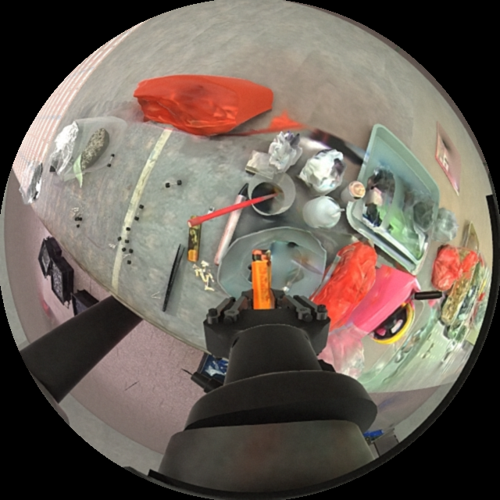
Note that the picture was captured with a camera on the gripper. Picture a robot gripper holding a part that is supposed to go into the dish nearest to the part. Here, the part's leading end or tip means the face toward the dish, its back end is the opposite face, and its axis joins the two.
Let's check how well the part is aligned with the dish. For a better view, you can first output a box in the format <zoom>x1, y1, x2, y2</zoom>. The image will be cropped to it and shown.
<zoom>190, 150, 430, 390</zoom>
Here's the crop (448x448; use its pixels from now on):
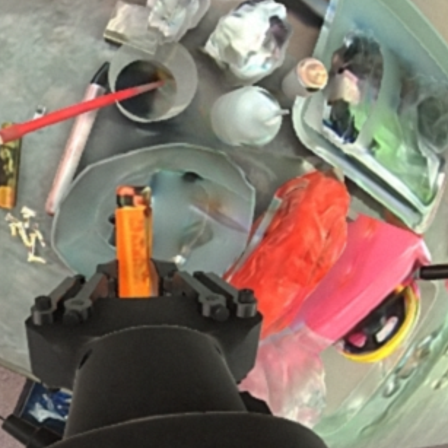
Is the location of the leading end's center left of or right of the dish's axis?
Left
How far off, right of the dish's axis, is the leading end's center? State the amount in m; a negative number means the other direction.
-0.020
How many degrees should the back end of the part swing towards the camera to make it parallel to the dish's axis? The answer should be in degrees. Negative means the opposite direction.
0
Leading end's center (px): [133, 242]
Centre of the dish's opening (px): [156, 225]
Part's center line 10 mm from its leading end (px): [134, 247]
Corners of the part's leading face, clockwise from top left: [115, 185], [151, 184], [149, 293], [117, 294]
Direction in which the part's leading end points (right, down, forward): [0.03, -0.15, 0.99]
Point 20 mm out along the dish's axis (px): [159, 232]
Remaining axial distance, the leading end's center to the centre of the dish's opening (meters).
Hard to tell at this size: about 0.024 to 0.051 m. A closer look would settle it.
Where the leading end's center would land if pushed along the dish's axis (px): [132, 231]
